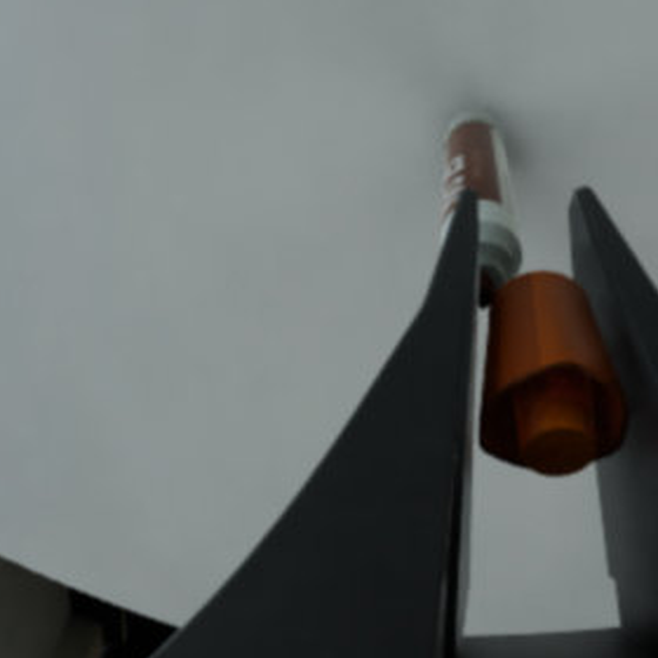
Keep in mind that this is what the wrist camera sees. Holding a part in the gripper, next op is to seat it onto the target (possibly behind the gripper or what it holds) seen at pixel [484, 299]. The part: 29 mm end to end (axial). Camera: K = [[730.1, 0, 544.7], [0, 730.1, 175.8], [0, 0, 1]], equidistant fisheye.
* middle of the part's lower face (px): (539, 311)
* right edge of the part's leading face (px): (590, 305)
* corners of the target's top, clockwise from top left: (470, 298), (486, 287), (498, 300), (483, 311)
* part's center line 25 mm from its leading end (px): (555, 431)
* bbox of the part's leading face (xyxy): [489, 269, 590, 350]
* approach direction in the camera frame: [-0.11, -0.31, 0.94]
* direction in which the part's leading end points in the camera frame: [-0.09, -0.44, 0.89]
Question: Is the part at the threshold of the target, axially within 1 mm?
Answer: no
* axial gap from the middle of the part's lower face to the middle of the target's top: 24.1 mm
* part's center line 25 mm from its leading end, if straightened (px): (561, 411)
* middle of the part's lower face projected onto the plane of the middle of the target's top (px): (525, 247)
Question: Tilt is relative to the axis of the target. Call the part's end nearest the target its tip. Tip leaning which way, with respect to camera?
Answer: Toward the camera.
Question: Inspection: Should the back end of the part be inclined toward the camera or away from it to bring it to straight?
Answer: The back end should be inclined 7.6° toward the camera.
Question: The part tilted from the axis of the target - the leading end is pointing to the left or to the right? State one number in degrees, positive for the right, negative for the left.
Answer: 2.1
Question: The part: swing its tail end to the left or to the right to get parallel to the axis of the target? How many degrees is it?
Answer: right, 2.1°
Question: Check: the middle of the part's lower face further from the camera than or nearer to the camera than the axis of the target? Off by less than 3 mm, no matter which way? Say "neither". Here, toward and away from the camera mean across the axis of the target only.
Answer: nearer
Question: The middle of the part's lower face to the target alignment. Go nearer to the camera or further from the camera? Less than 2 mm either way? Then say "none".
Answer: further
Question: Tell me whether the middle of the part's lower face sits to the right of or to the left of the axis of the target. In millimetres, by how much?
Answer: right, 8.7 mm
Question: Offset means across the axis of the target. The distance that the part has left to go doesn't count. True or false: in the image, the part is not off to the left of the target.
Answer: True
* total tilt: 7.9°
